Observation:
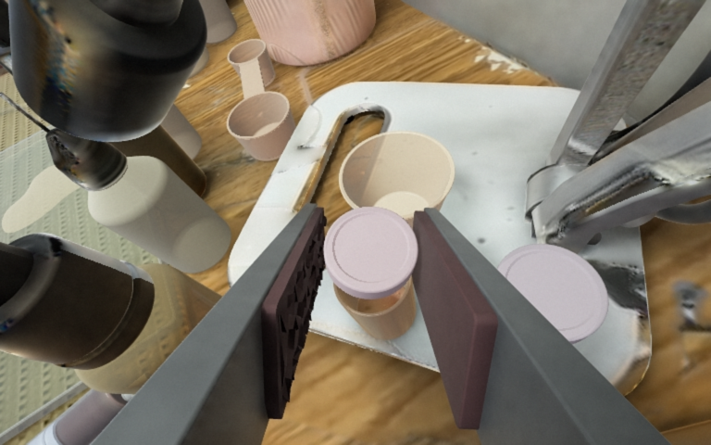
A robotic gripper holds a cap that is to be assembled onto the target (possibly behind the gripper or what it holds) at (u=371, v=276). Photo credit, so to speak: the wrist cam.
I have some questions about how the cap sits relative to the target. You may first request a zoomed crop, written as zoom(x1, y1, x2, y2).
zoom(240, 190, 420, 370)
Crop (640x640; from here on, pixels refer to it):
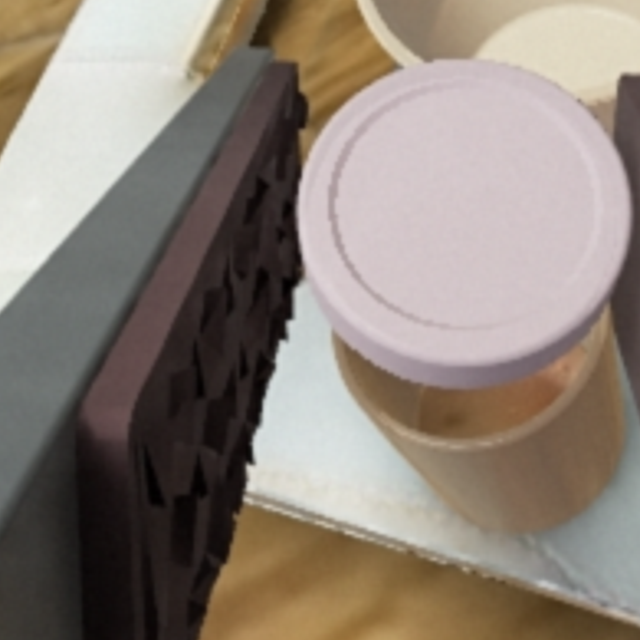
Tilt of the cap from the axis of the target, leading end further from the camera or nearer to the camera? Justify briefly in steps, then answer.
Leading end at (461, 231)
10 mm back along its center line: (466, 171)
If it were straight, that would be at (437, 167)
The difference has a component of 12.6 px nearer to the camera
At about 13.29 px/mm, that's 12.6 / 13.29 = 0.9 mm
Its tail end leans asin(0.9 / 10) = 5° that way, so its leading end points further from the camera
So: Further
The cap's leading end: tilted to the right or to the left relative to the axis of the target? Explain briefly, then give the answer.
Leading end at (461, 231)
10 mm back along its center line: (466, 171)
If it were straight, that would be at (437, 167)
The difference has a component of 26.0 px to the right
At about 15.16 px/mm, that's 26.0 / 15.16 = 1.7 mm
Its tail end leans asin(1.7 / 10) = 10° that way, so its leading end points to the left
So: Left
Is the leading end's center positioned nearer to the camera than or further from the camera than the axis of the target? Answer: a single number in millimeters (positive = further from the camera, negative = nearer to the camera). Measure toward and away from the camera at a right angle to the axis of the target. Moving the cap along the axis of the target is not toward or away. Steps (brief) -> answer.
Leading end at (461, 231), target at (466, 308)
Gap along the axis ≈ 5.1 mm
Pushed straight on, it lands at (471, 259)
Its miss has a component of 44.0 px further from the camera
Scale that way ≈ 12.18 px/mm
Offset = 44.0 / 12.18 = 3.6 mm
So: 3.6
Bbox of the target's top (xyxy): [328, 181, 608, 450]
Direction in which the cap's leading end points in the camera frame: [0.00, 0.48, 0.88]
